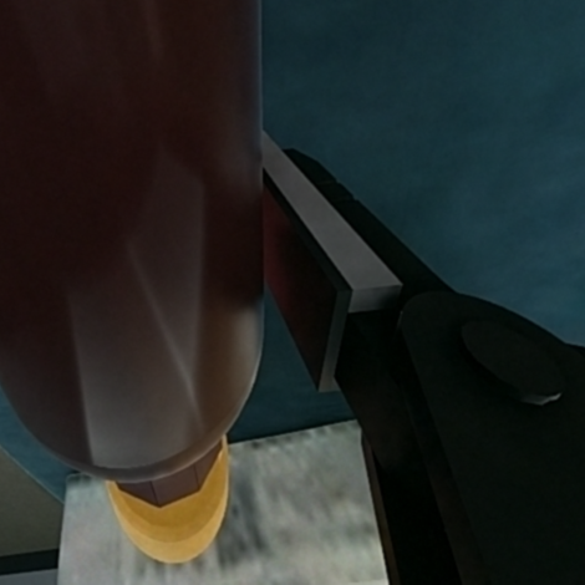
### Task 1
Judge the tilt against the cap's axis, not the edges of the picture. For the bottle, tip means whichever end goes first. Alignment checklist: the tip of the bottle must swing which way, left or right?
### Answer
left

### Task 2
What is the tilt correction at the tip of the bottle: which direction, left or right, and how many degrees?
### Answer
Left, 3°

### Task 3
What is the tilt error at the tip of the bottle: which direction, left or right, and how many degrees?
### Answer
Right, 3°

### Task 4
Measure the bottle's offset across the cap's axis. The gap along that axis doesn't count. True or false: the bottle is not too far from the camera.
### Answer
True

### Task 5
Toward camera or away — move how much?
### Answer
6.8 mm away from the camera.
